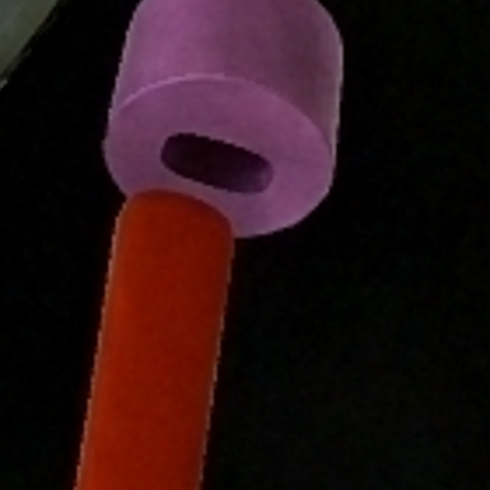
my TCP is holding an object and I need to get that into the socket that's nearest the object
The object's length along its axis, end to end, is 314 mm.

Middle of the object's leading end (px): [180, 201]
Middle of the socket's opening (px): [217, 164]
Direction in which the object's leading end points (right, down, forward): [0.10, -0.85, 0.52]
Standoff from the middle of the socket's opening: 14.3 mm
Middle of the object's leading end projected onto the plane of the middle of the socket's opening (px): [192, 127]
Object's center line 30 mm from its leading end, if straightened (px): [148, 382]

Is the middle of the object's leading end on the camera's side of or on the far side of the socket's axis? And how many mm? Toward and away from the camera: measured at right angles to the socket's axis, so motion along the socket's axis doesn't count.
Camera's side, 6.9 mm

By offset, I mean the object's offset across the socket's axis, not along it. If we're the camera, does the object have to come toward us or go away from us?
away from us

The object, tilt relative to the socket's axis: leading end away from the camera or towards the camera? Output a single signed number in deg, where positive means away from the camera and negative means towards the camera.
-1
